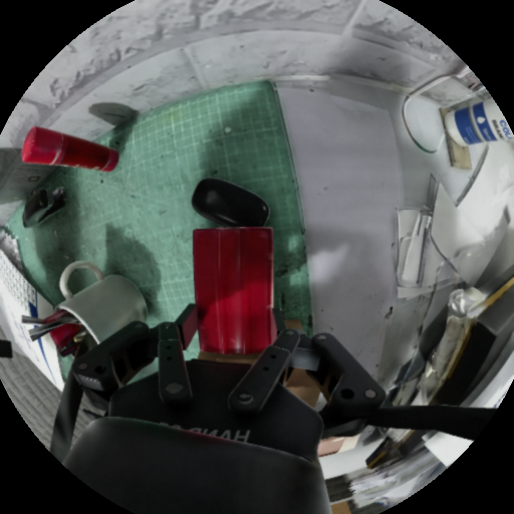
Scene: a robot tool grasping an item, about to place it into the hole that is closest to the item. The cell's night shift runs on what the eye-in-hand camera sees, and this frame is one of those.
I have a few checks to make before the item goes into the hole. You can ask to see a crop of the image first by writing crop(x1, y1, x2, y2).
crop(120, 190, 310, 380)
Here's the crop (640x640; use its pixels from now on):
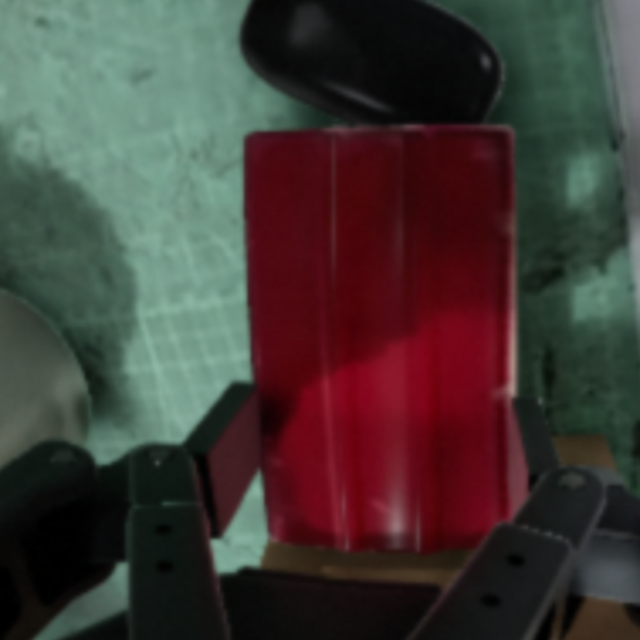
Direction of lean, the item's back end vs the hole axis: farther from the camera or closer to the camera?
farther
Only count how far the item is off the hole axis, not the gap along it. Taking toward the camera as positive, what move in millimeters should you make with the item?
3.6 mm
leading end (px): (388, 550)
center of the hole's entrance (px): (445, 580)
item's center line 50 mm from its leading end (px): (379, 363)
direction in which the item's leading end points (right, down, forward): [0.01, 1.00, 0.05]
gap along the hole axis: 8.1 mm
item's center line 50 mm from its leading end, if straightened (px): (378, 379)
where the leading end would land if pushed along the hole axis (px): (389, 572)
